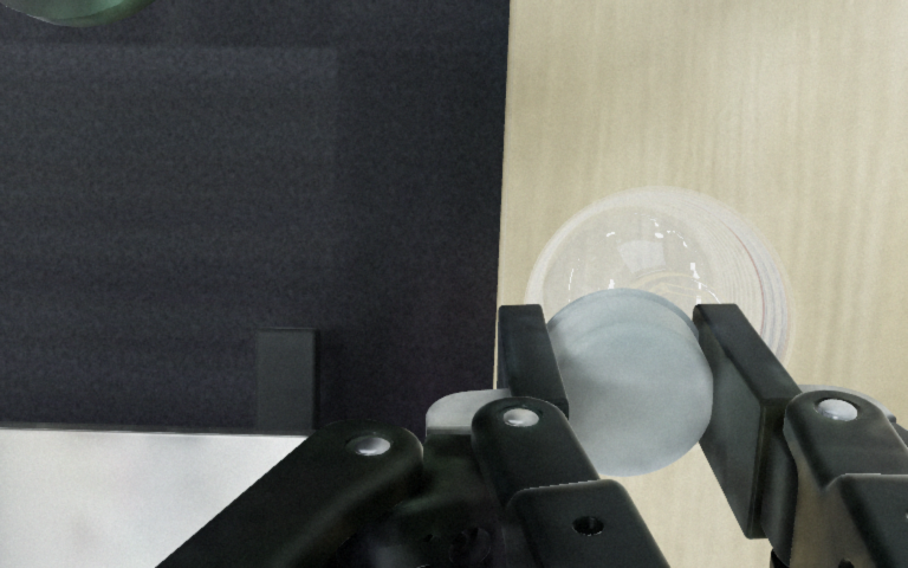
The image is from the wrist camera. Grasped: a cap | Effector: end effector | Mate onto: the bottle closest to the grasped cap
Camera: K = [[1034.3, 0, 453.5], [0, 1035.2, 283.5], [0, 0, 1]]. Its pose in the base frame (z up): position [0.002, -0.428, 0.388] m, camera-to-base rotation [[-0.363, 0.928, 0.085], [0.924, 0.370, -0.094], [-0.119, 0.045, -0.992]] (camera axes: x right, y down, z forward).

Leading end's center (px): (616, 369)
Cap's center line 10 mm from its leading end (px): (627, 398)
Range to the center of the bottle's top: 20.3 cm
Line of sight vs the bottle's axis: 8°
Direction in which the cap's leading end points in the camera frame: [-0.02, -0.37, 0.93]
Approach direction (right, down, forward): [0.12, -0.04, 0.99]

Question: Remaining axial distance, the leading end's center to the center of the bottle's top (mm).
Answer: Unclear from nearly end-on: roughly 25 to 46 mm. A look from the side would help.
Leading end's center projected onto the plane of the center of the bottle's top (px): (610, 349)
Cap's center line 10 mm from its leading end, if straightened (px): (618, 377)

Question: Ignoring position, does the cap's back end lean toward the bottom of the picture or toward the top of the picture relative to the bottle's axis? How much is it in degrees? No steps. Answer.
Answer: Down, 19°

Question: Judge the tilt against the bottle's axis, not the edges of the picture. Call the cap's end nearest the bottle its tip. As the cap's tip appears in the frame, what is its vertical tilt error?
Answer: Tip tilted up

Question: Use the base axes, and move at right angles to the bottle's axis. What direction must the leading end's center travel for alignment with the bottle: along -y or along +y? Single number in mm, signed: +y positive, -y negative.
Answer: 10.8

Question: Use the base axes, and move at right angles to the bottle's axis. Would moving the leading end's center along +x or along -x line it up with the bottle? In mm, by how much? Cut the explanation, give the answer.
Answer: -x, 6.1 mm

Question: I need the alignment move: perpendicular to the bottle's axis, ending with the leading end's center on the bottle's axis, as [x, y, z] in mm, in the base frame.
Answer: [-6.1, 10.8, 0.0]

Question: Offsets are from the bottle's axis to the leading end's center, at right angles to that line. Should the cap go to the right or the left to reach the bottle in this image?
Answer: The right

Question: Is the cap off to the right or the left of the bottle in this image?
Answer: The left

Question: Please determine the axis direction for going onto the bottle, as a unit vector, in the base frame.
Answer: [0.00, 0.00, -1.00]

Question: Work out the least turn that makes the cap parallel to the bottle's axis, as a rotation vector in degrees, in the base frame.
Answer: [14, -15, 0]
